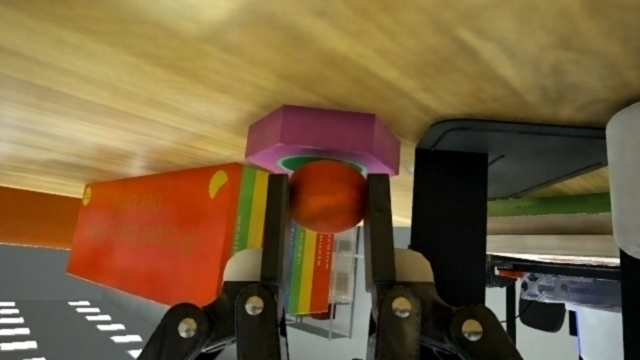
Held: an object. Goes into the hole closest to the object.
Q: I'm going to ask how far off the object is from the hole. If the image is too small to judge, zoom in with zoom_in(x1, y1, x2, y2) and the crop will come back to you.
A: zoom_in(210, 50, 430, 270)
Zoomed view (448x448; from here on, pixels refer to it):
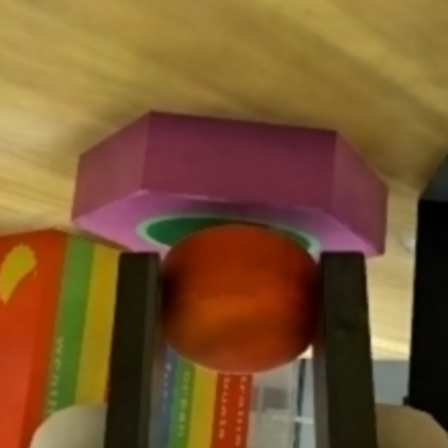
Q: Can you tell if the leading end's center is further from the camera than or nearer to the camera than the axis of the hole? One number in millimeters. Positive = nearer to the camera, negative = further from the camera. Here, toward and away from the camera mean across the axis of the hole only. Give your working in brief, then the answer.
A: Leading end at [239, 275], hole at [228, 240]
Gap along the axis ≈ 11.1 mm
Pushed straight in, it lands at [245, 218]
Its miss has a component of 23.5 px nearer to the camera
Scale that way ≈ 1.2 px/mm
Offset = 23.5 / 1.2 = 19.6 mm
=> 19.6
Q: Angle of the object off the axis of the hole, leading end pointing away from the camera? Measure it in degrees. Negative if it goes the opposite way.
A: 28
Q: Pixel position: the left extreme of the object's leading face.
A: [160, 270]
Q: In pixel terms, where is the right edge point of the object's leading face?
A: [318, 281]
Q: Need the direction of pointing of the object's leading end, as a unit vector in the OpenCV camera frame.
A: [0.05, -0.78, 0.63]
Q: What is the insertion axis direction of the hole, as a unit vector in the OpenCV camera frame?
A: [0.09, -0.98, 0.20]
